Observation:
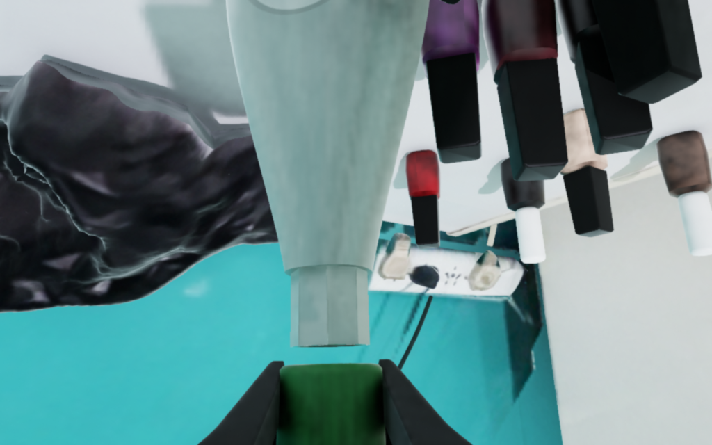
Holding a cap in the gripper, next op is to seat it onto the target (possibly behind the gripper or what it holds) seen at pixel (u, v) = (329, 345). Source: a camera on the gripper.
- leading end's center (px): (331, 364)
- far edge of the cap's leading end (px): (330, 365)
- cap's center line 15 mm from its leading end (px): (331, 438)
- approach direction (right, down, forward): [-0.03, -0.96, 0.28]
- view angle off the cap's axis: 89°
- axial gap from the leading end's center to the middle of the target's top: 4 mm
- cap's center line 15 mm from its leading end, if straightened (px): (331, 438)
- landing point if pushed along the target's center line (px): (330, 345)

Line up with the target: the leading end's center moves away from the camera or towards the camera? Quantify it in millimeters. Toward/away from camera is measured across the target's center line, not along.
Hard to tell from this view: probably between 21 mm towards and 7 mm away. A closer look or another angle would help.
